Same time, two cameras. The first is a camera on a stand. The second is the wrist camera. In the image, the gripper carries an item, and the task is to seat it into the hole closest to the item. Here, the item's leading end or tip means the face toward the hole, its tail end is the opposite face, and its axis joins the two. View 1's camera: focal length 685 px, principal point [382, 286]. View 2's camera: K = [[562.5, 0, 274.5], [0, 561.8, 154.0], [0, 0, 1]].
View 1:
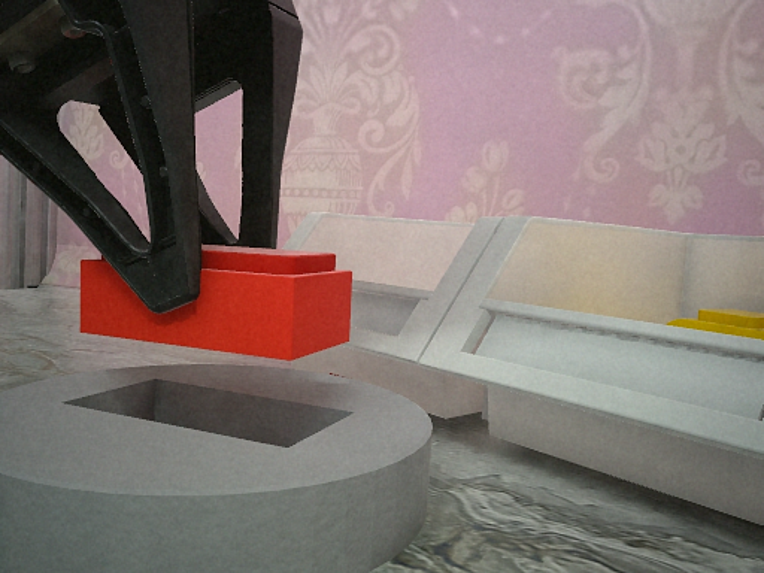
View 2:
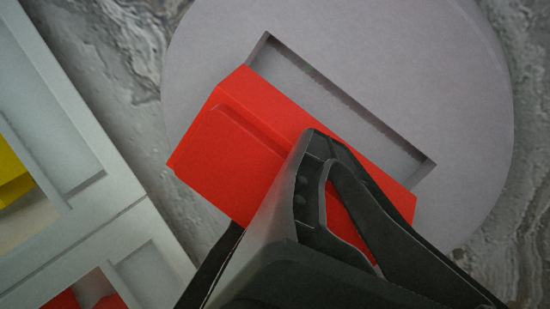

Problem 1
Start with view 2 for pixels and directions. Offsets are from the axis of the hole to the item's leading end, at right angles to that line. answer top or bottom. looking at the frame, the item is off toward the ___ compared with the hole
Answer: bottom
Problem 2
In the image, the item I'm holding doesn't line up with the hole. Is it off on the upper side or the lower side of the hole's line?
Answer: lower
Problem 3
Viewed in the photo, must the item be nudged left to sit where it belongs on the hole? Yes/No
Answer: No
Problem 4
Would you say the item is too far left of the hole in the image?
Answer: Yes
